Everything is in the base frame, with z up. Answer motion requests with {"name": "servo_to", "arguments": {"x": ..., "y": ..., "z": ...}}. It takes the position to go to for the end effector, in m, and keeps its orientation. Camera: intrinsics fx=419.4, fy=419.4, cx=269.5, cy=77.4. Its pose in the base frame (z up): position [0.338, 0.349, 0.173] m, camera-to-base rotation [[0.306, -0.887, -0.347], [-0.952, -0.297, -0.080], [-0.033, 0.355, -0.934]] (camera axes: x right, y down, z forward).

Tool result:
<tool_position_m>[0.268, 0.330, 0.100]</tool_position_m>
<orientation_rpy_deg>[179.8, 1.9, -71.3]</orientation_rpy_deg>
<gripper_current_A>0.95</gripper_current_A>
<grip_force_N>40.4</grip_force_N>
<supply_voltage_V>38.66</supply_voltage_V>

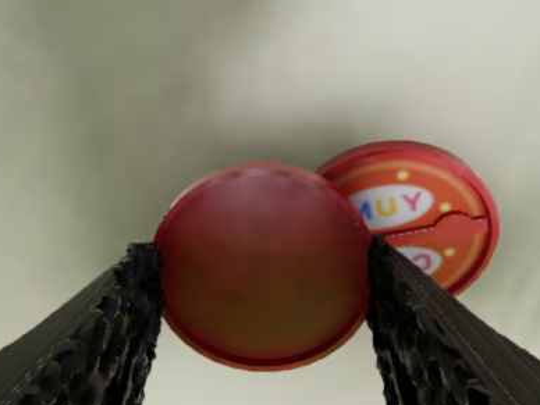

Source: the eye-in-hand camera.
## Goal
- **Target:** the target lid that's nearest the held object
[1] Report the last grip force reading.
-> 40.4 N
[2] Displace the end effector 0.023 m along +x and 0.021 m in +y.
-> {"name": "servo_to", "arguments": {"x": 0.291, "y": 0.351, "z": 0.100}}
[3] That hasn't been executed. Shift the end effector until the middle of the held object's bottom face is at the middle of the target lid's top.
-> {"name": "servo_to", "arguments": {"x": 0.279, "y": 0.301, "z": 0.094}}
